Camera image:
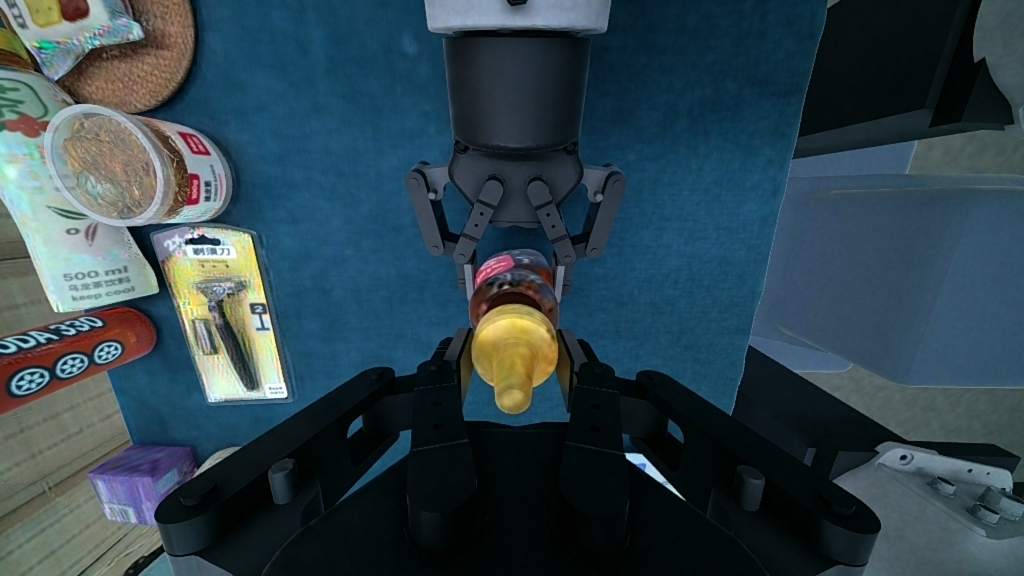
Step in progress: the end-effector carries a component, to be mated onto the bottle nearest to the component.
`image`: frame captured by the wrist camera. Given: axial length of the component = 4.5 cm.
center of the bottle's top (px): [513, 326]
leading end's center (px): [514, 341]
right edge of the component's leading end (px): [555, 341]
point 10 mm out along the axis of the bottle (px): [513, 333]
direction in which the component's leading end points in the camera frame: [0.02, -0.31, 0.95]
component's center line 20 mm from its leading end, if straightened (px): [514, 360]
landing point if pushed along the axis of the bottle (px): [514, 326]
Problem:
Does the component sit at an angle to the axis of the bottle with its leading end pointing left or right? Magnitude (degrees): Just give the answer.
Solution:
0 degrees
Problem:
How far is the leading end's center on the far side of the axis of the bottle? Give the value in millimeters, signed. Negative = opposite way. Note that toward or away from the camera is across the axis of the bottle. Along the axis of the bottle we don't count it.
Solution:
0.1
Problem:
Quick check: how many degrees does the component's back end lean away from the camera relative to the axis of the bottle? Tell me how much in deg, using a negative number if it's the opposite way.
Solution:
3
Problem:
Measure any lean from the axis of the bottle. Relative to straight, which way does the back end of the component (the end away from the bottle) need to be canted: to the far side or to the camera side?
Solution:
Camera side
